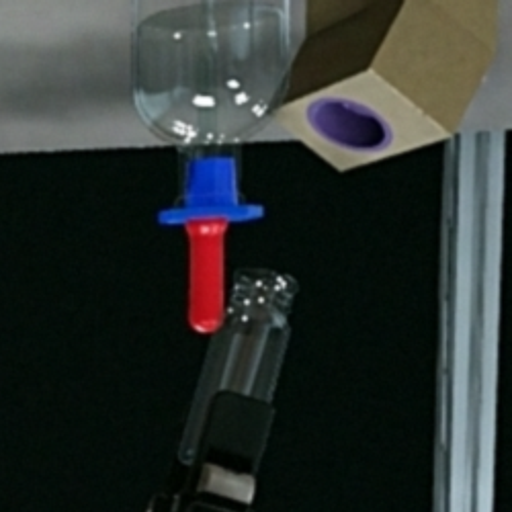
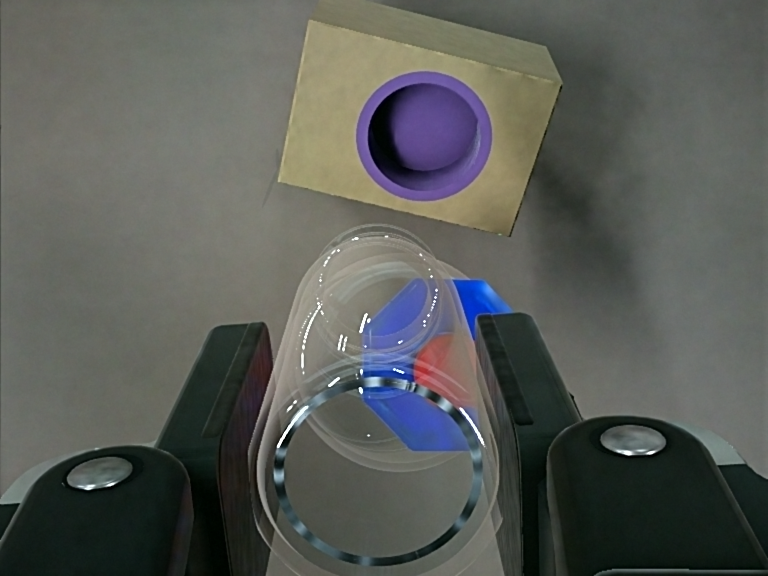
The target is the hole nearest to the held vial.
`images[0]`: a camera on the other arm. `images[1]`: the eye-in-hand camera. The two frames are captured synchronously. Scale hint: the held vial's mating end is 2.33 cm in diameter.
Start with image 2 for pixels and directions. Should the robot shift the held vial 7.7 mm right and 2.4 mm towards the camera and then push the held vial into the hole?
Not yet. Swing the held vial's rear end 2.5 degrees left and 13.3 degrees away from the camera, pivoting on its leading end. Then make that move, and push it straight in.
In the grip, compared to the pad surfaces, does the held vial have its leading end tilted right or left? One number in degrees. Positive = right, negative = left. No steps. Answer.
-0.1
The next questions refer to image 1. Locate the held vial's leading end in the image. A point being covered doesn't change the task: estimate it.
[266, 277]
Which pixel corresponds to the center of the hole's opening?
[348, 125]
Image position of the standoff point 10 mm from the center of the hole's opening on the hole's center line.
[337, 147]
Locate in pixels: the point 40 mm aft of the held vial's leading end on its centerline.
[237, 380]
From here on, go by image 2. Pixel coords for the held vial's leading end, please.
[376, 286]
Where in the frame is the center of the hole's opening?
[423, 138]
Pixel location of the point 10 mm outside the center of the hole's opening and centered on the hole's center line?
[423, 152]
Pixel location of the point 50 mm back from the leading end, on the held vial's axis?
[377, 396]
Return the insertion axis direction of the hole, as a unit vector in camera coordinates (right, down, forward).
[0.05, -0.49, 0.87]
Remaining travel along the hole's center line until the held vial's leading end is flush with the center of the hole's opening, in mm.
72.6 mm
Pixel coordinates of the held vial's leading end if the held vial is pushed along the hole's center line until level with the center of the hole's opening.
[392, 146]
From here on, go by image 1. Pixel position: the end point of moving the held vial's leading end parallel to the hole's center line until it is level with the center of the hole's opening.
[354, 115]
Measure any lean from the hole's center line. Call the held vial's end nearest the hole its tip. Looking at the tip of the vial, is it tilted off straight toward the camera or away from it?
Toward
